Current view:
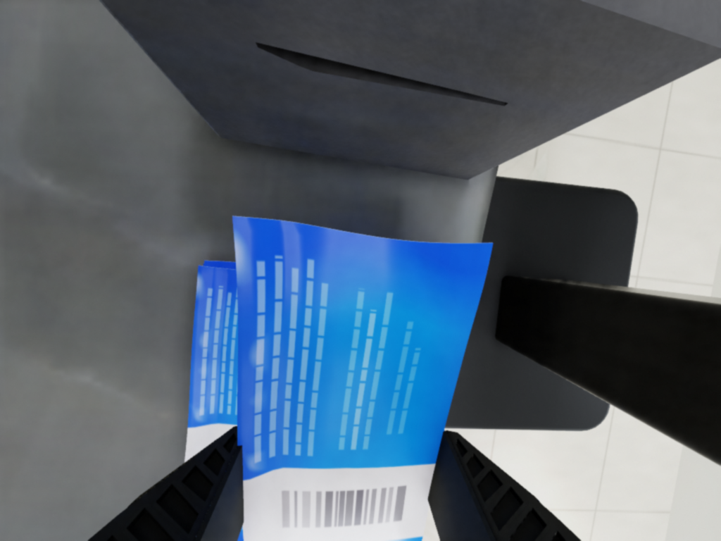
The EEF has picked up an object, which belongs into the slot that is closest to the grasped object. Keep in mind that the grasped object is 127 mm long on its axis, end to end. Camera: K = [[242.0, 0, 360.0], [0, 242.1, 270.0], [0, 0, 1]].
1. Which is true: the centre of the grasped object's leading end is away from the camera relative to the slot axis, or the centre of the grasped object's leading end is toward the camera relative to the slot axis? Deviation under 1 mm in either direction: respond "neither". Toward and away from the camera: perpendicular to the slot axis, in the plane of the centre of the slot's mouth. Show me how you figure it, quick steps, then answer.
Leading end at (374, 227), slot at (390, 82)
Gap along the axis ≈ 33.6 mm
Pushed straight in, it lands at (391, 64)
Its miss has a component of 17.2 px toward the camera
Scale that way ≈ 3.49 px/mm
Offset = 17.2 / 3.49 = 4.9 mm
Answer: toward
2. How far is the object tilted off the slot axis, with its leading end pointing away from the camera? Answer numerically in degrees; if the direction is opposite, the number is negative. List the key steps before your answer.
If it were straight, the object would be seen about 83° from end-on
It's seen about 94° from end-on
Its tail end leans 94 - 83 = 11° away from the camera, so its leading end points toward the camera
Answer: -11
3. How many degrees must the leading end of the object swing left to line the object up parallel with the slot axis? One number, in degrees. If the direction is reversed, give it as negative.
0
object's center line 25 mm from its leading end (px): (362, 332)
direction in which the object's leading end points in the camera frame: [0.10, -0.96, -0.25]
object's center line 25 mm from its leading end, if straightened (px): (362, 341)
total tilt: 11 degrees
